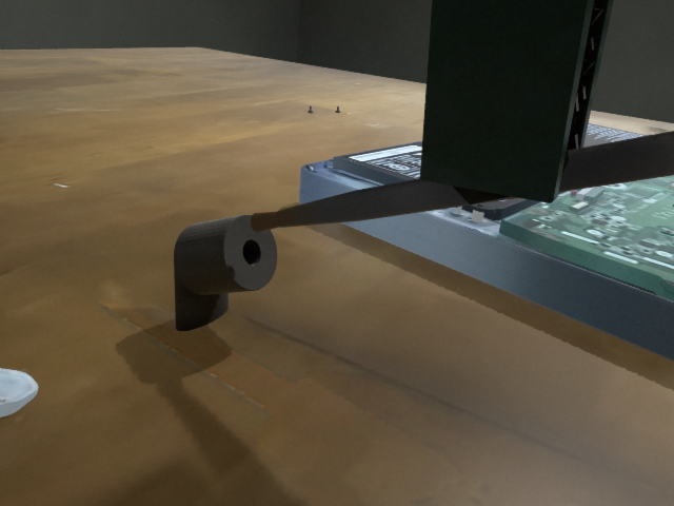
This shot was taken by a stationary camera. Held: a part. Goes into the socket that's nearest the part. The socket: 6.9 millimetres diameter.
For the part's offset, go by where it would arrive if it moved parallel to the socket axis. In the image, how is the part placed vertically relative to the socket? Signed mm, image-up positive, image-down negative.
+7.5 mm

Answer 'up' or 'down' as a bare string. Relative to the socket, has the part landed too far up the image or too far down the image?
up

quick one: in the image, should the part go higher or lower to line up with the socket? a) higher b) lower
b

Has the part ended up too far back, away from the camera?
No

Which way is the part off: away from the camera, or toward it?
toward
